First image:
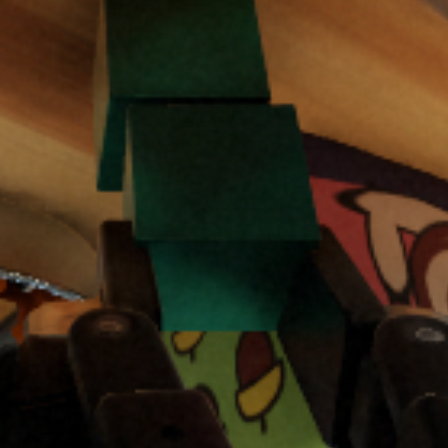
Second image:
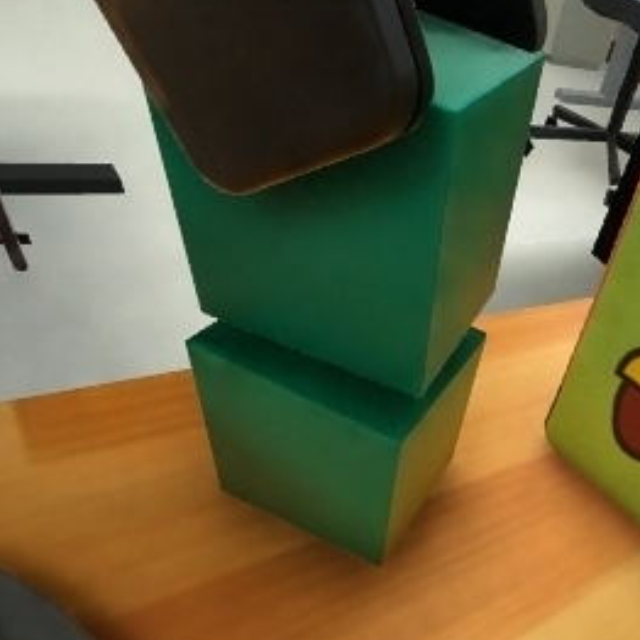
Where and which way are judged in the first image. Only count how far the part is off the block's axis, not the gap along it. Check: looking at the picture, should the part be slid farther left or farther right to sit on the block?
Farther left
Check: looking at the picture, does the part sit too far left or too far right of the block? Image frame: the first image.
Too far right
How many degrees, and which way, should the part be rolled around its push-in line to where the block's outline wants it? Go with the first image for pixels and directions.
3.1° clockwise.
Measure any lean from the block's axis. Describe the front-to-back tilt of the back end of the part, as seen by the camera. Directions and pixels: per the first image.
Leaning toward the camera
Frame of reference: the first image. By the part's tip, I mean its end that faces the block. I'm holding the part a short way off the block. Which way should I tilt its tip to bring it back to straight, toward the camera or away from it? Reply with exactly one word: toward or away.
toward
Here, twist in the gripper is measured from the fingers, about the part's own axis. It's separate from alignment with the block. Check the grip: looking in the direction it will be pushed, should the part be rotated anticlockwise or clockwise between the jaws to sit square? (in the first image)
It should be rotated clockwise between the jaws.
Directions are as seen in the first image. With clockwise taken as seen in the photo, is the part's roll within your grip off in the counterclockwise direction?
Yes
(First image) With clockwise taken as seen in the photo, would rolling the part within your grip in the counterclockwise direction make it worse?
Yes
